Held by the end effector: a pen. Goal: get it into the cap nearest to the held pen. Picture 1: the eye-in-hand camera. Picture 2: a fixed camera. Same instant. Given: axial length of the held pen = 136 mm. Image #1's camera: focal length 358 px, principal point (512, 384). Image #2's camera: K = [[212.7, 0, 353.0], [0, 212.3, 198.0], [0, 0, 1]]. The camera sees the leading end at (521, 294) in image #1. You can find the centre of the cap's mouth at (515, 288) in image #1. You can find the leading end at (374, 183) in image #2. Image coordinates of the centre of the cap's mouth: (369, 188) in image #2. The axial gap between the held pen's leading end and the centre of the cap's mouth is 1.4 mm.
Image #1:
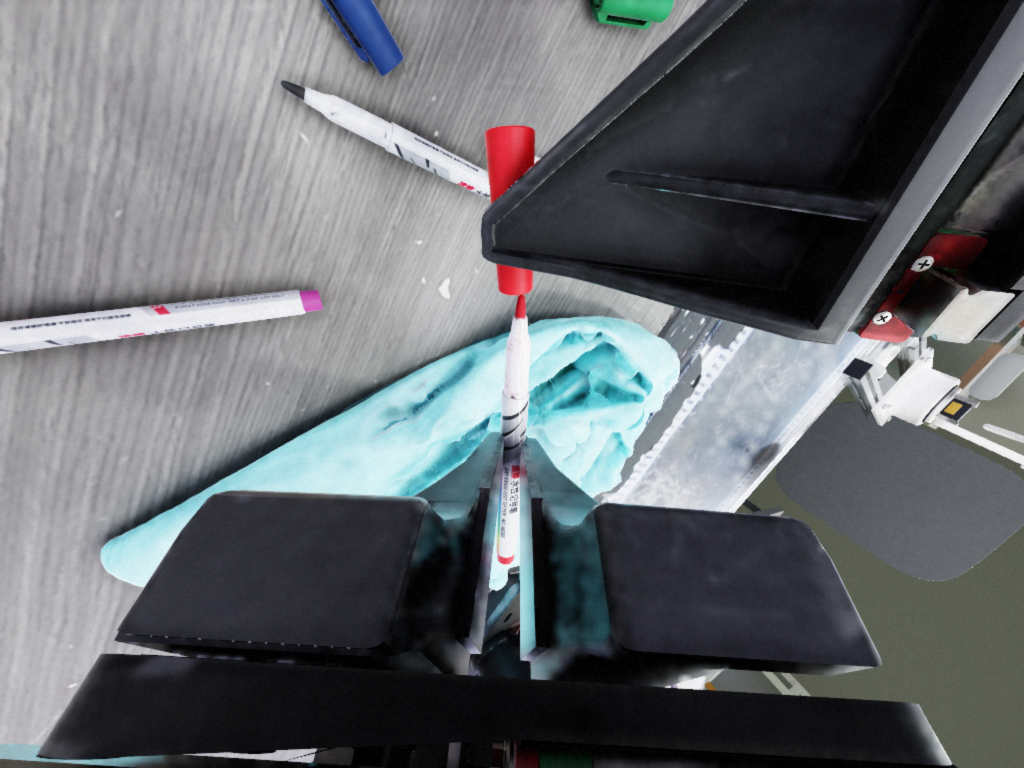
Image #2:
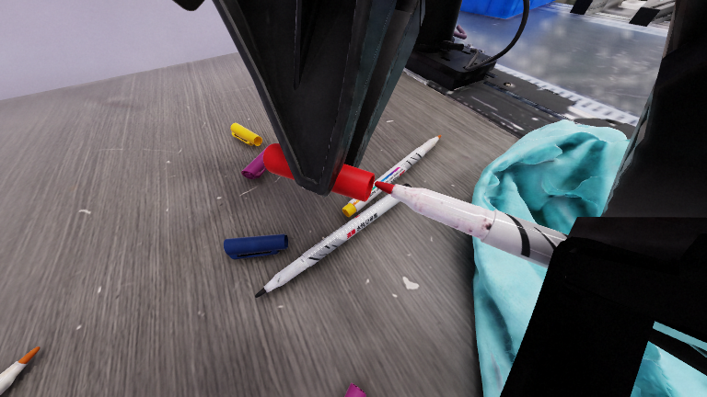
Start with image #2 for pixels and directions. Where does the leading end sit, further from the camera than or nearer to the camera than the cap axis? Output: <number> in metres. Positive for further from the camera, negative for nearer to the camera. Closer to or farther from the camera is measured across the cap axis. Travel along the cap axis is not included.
-0.0014
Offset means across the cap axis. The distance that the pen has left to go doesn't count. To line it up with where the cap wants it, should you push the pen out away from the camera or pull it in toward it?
Push out
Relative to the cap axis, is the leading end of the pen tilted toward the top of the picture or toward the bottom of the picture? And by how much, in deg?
Up, 4 deg
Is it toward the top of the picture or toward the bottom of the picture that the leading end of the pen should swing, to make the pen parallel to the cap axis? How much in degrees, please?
Down, 4 deg
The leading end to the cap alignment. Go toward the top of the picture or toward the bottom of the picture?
Down
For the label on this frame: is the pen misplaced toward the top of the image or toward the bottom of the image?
Top
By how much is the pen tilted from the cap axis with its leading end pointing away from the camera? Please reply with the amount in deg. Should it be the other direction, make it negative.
8
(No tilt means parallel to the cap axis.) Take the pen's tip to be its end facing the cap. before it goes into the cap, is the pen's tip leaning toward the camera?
no
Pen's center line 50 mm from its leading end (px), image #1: (513, 422)
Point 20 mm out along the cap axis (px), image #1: (517, 343)
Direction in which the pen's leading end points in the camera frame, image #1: [0.05, -0.85, -0.52]
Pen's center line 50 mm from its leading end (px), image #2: (545, 247)
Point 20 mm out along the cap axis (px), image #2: (426, 205)
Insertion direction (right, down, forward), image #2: [-0.92, -0.31, 0.24]
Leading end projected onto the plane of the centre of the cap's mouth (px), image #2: (371, 181)
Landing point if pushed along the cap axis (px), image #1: (521, 290)
